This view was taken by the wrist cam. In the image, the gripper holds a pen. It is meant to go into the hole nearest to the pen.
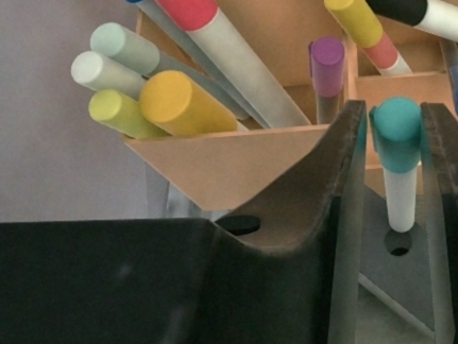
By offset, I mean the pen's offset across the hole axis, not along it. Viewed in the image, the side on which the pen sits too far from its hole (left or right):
Right
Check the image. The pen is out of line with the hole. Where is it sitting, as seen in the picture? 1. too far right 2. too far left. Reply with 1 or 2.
1
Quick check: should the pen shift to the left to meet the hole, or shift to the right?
It should shift to the left.
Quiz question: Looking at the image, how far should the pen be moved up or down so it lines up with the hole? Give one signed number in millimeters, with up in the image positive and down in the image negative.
-7.8 mm
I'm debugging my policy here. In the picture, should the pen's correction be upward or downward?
Downward
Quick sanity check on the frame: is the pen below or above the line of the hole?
Above
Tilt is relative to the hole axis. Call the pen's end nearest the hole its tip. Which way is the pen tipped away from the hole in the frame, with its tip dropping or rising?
rising
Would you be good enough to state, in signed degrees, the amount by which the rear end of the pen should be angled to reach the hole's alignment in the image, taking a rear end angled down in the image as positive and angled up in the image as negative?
-2°
